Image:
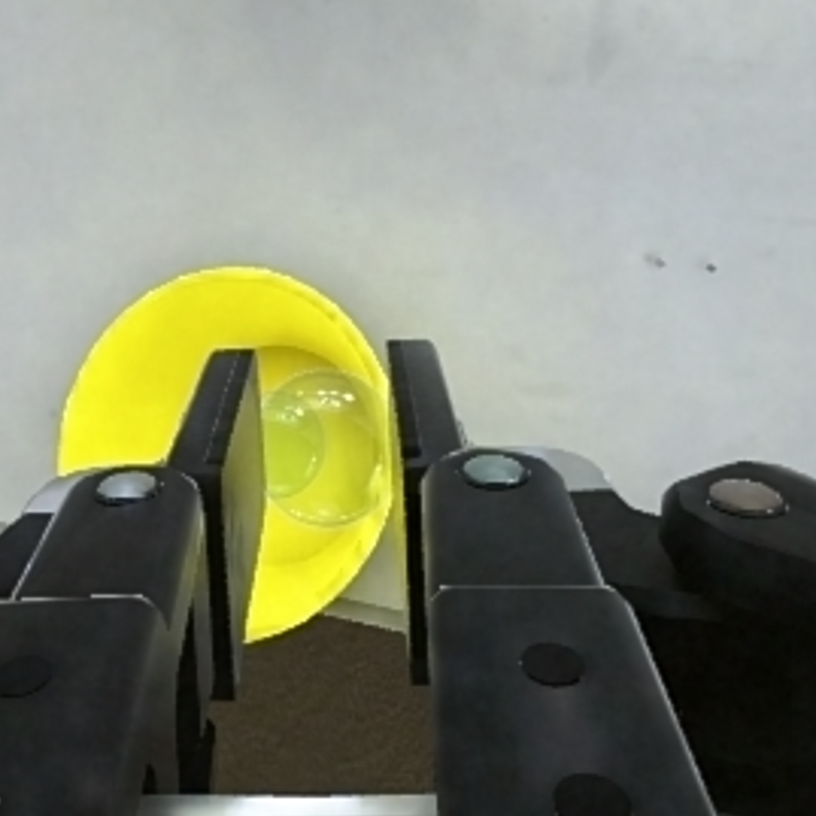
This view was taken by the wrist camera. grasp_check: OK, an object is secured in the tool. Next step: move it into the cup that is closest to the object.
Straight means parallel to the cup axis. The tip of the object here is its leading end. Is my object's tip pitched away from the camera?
Yes.

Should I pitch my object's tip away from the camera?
No.

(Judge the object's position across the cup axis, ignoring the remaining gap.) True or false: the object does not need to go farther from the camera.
False

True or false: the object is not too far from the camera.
True

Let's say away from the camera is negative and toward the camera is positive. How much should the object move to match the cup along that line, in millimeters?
-26 mm

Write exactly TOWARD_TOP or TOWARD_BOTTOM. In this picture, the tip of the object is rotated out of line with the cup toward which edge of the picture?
TOWARD_TOP

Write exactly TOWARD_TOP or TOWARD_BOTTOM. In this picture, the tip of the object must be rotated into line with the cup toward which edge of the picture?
TOWARD_BOTTOM
